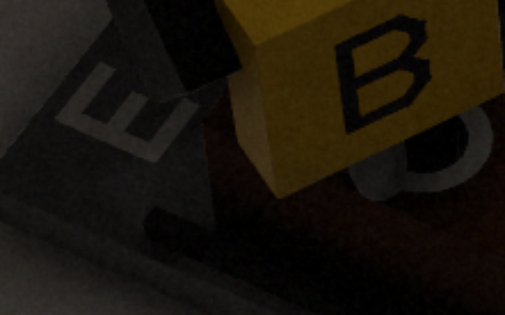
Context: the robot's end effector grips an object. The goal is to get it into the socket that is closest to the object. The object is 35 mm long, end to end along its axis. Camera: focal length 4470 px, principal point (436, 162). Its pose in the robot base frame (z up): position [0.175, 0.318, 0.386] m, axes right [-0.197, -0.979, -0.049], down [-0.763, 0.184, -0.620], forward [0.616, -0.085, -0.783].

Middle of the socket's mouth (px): (424, 139)
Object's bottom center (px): (380, 185)
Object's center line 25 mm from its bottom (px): (360, 27)
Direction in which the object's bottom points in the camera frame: [0.07, 0.62, 0.78]
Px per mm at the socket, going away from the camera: 7.5
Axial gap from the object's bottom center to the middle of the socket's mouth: 1.7 mm
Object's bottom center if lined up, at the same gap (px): (424, 129)
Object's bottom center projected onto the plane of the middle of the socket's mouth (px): (381, 195)
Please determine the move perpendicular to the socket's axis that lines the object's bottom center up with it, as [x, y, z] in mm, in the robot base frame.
[6.2, -5.8, 0.0]
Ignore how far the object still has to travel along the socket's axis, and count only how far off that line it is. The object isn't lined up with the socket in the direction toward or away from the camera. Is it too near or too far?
Too near
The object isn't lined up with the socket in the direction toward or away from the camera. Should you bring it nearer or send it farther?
Farther
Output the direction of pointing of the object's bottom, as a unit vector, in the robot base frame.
[-0.01, -0.02, -1.00]
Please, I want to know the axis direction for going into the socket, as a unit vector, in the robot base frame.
[0.00, 0.00, -1.00]
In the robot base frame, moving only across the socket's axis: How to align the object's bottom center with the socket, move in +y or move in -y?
-y
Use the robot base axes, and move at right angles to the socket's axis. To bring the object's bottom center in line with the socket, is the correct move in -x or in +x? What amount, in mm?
+x, 6.2 mm
